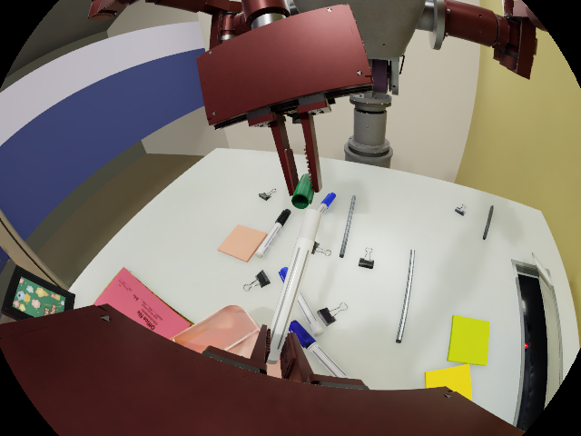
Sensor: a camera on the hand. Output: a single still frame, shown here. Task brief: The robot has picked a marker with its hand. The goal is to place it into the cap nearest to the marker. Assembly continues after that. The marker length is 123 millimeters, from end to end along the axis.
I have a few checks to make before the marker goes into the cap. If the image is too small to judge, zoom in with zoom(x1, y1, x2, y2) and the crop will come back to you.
zoom(260, 170, 360, 270)
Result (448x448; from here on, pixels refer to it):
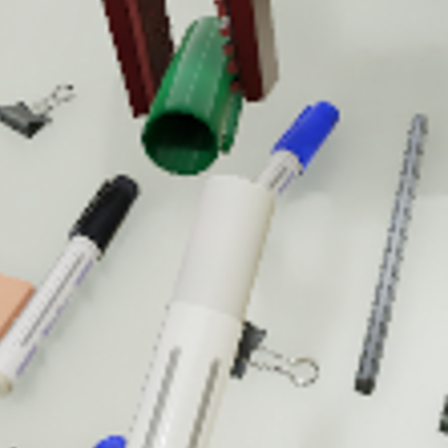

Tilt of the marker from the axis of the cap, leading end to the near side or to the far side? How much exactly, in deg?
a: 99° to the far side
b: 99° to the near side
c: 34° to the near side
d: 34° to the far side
c

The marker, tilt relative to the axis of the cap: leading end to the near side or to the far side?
near side

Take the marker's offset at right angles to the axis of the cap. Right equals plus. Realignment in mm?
-13 mm

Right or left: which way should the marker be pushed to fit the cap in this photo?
It should be pushed to the left.

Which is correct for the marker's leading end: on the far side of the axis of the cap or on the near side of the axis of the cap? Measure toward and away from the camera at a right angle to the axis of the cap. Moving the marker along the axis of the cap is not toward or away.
near side

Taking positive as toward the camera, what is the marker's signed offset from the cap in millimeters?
+6 mm

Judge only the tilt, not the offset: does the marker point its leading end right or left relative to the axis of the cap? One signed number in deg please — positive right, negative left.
1
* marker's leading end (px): (241, 189)
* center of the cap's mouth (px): (180, 142)
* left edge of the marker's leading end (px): (205, 178)
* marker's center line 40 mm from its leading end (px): (179, 404)
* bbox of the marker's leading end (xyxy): [205, 173, 277, 204]
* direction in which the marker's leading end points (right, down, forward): [0.29, -0.92, 0.28]
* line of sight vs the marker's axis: 71°
